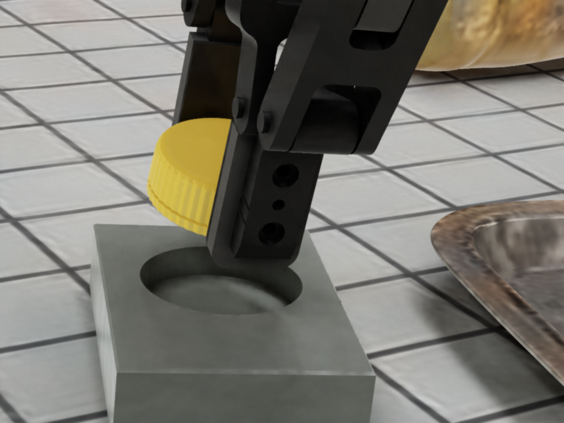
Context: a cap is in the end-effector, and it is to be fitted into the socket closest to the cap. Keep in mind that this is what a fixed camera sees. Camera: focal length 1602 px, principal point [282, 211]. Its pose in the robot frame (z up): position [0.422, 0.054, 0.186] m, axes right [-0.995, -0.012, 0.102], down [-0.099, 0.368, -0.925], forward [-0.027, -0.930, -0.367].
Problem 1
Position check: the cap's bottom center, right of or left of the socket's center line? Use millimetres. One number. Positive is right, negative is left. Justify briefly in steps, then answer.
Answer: Bottom at [223, 199], socket at [221, 279]
Gap along the axis ≈ 19.1 mm
Pushed straight in, it lands at [217, 267]
Its miss has a component of 5.4 px left
Scale that way ≈ 3.89 px/mm
Offset = 5.4 / 3.89 = 1.4 mm
Answer: -1.4
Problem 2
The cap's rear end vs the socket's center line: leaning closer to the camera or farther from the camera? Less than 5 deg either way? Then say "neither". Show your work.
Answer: Bottom at [223, 199]
10 mm back along its center line: [230, 165]
If it were straight, that would be at [227, 162]
The difference has a component of 2.1 px closer to the camera
At about 1.36 px/mm, that's 2.1 / 1.36 = 1.5 mm
Its rear end leans asin(1.5 / 10) = 9° that way, so its bottom points farther from the camera
Answer: Closer
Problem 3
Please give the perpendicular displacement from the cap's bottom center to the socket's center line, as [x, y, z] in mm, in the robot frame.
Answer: [-1.5, 6.8, 0.0]
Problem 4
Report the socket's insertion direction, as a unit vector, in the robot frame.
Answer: [0.00, 0.00, -1.00]
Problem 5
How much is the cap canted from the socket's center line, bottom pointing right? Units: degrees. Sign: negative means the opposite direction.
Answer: -6
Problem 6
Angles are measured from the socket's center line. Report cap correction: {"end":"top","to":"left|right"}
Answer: {"end":"top","to":"left"}
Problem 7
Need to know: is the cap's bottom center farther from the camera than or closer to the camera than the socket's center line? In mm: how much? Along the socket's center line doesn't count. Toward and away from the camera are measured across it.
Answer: Farther, 6.8 mm
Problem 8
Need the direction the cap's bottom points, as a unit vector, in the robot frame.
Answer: [0.10, -0.16, -0.98]
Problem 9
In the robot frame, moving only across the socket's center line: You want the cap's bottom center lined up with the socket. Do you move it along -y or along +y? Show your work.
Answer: Move right ≈ 1.4 mm, along [-1.00, -0.01, 0.00]
Move farther from the camera ≈ -6.8 mm, along [0.01, -1.00, 0.00]
y: 1.4 × -0.01 + -6.8 × -1.0 = 6.8 mm
Answer: +y
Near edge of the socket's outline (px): [218, 314]
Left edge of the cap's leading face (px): [146, 185]
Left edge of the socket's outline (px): [140, 271]
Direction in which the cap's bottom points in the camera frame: [-0.20, 0.84, 0.50]
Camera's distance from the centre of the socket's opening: 40.9 cm
